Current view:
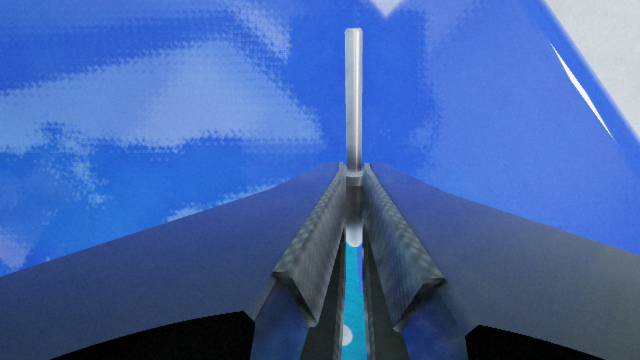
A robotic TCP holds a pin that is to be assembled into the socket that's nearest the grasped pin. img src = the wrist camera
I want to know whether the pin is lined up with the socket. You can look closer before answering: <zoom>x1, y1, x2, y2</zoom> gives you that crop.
<zoom>170, 0, 530, 360</zoom>
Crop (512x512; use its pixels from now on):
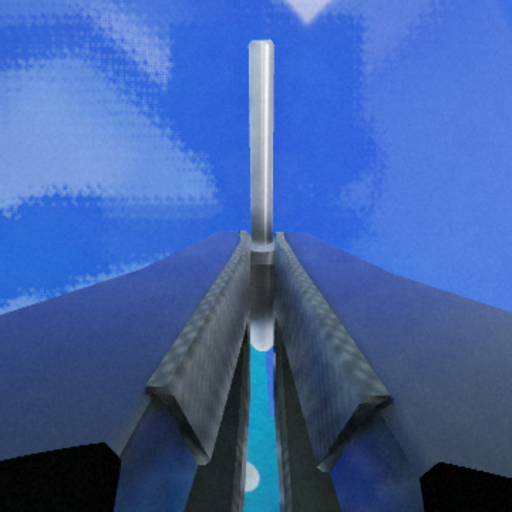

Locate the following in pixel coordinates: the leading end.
[262, 347]

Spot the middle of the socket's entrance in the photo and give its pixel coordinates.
[241, 475]

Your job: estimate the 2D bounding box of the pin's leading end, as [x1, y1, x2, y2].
[249, 340, 275, 355]

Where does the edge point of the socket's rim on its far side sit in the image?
[243, 461]

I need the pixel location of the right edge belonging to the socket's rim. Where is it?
[258, 479]

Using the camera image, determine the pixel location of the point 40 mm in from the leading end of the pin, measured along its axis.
[261, 104]

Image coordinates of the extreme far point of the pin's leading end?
[263, 339]

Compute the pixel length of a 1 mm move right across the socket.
4.8

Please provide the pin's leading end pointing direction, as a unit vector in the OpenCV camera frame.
[0.05, 0.90, 0.44]

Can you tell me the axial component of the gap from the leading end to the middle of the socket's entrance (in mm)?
36.4 mm

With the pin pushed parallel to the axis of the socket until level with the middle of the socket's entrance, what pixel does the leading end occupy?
[236, 489]

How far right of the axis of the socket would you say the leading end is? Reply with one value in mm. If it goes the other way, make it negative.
-0.5

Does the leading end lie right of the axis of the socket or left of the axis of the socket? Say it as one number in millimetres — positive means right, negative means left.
-0.5

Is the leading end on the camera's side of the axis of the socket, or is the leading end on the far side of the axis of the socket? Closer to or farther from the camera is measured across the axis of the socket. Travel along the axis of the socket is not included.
camera's side

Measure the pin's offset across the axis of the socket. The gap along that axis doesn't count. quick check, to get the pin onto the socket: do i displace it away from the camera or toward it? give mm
away from the camera, 3.5 mm

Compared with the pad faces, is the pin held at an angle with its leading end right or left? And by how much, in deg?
right, 0.6 degrees

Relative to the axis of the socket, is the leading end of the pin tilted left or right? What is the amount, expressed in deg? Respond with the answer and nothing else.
right, 8.7 degrees

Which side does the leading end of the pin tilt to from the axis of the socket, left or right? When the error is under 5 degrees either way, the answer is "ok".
right
